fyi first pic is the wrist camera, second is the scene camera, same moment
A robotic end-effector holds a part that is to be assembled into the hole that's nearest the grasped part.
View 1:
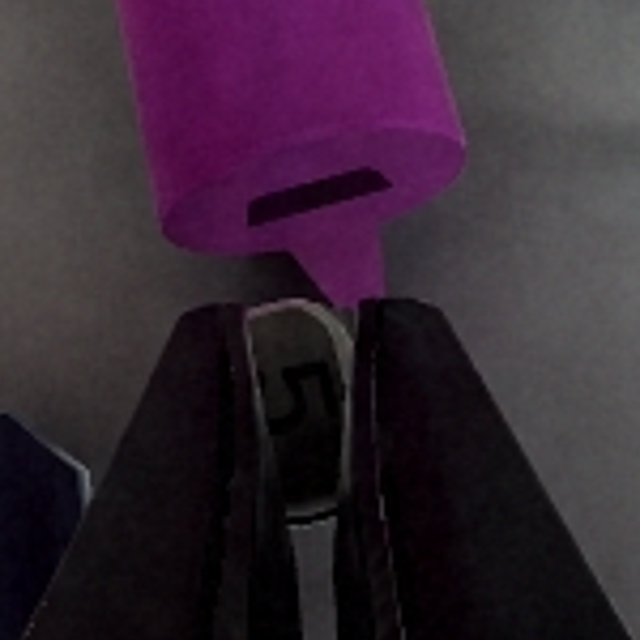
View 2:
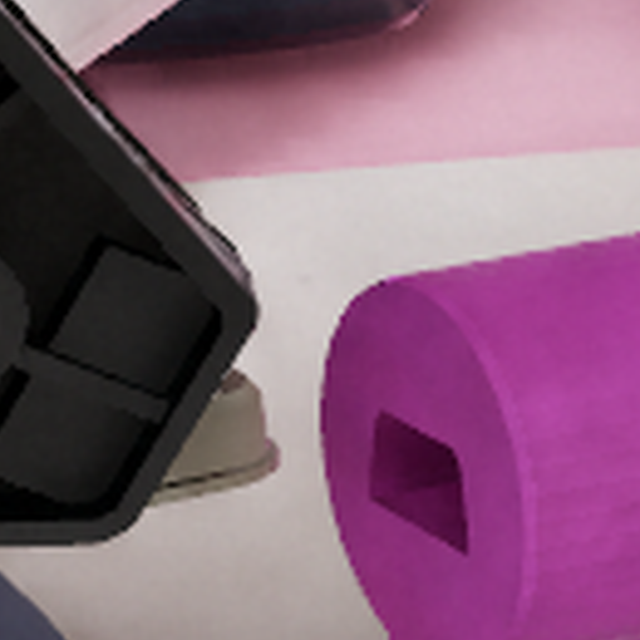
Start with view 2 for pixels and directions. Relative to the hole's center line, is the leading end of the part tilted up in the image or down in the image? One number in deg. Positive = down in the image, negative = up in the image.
-1

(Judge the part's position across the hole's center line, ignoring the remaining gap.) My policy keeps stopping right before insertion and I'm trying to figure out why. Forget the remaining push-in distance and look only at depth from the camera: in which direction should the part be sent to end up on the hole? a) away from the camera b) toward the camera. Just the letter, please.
b

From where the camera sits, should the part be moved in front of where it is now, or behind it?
in front

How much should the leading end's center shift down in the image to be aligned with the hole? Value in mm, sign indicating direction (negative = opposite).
4.8

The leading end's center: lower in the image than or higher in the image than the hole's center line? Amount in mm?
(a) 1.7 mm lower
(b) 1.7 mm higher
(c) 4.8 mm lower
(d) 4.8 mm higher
d
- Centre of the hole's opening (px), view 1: (315,195)
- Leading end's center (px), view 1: (270,298)
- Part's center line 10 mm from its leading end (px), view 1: (312,485)
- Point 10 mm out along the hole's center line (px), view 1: (356,363)
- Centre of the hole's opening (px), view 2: (417,478)
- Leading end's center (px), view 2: (260,404)
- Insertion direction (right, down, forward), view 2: [0.94, -0.16, 0.29]
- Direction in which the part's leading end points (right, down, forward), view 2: [0.94, -0.19, 0.28]
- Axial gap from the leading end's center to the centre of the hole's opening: 6.2 mm
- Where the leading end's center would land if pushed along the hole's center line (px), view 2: (376,382)
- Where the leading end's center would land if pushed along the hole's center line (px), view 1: (246,192)

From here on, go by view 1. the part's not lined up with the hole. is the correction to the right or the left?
to the right

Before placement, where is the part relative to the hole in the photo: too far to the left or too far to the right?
It's too far to the left.
